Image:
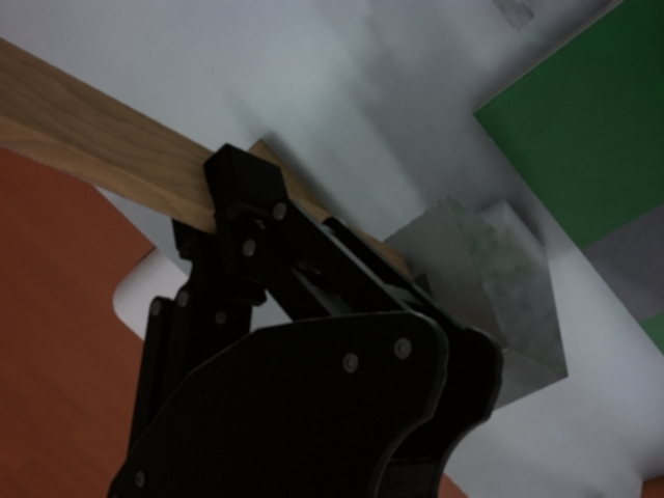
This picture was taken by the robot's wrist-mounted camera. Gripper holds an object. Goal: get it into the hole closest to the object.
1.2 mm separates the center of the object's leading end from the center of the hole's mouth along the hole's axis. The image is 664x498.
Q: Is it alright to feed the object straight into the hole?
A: Not yet. Roll the object 6° clockwise, as seen from its tail end. Move the object 4.5 mm toward the bottom of the picture and 11.7 mm to the near side. Then slide it straight in.

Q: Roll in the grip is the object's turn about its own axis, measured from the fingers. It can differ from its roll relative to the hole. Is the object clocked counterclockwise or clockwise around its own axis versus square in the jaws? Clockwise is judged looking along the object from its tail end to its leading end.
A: counterclockwise
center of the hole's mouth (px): (425, 309)
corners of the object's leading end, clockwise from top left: (385, 262), (400, 250), (425, 306), (409, 318)
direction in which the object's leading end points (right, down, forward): [0.67, 0.32, 0.67]
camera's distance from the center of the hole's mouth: 19.4 cm
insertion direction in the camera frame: [0.68, 0.34, 0.65]
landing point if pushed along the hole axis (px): (406, 284)
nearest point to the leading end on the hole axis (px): (423, 308)
